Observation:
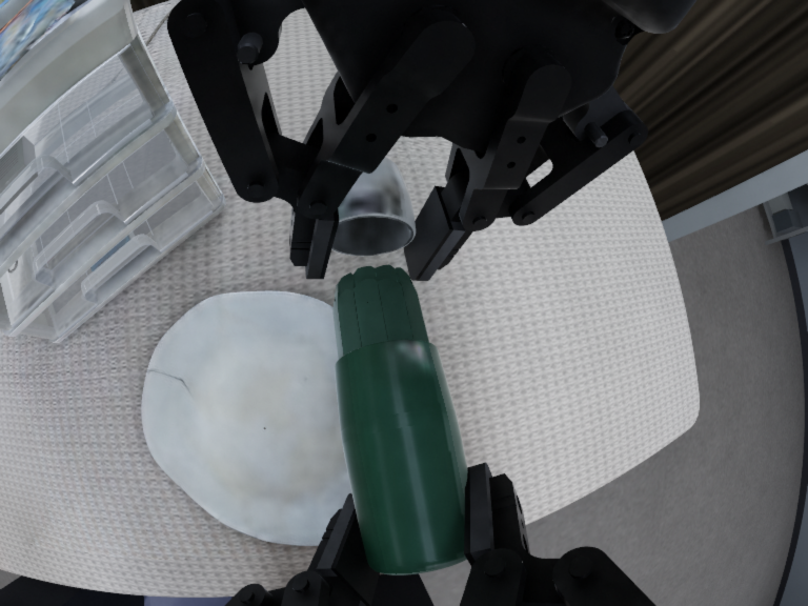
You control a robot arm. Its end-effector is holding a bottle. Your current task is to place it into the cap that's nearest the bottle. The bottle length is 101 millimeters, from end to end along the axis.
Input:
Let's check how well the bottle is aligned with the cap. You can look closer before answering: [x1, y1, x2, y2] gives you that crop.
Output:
[100, 106, 600, 606]
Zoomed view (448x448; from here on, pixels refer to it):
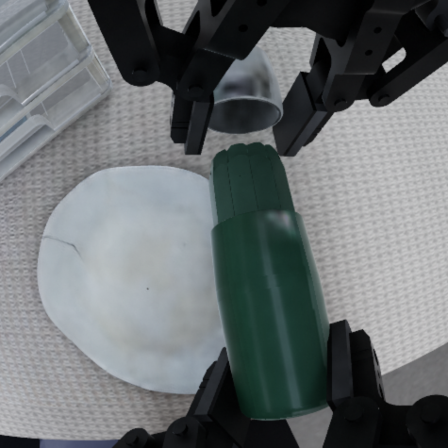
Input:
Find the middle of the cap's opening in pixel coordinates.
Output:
(241, 117)
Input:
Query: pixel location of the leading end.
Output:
(244, 161)
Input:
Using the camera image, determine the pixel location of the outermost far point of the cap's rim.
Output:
(242, 132)
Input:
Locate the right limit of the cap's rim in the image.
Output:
(278, 115)
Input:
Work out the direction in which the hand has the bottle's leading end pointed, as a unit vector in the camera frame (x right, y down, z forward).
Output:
[-0.19, -0.86, 0.47]
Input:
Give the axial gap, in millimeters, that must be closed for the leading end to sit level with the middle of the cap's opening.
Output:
21 mm
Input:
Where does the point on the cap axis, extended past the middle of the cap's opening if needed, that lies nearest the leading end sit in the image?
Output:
(244, 161)
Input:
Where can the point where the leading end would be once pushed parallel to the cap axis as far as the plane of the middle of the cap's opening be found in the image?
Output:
(241, 117)
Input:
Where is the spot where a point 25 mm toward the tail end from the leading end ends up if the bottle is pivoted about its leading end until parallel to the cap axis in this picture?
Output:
(249, 218)
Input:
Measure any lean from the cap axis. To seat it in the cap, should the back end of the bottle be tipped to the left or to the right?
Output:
left
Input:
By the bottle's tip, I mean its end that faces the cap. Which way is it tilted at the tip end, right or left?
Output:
left
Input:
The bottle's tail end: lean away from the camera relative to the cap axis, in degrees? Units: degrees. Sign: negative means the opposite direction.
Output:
-13
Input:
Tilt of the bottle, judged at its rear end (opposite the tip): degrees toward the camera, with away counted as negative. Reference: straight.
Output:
13°
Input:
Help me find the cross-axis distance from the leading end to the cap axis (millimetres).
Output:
0
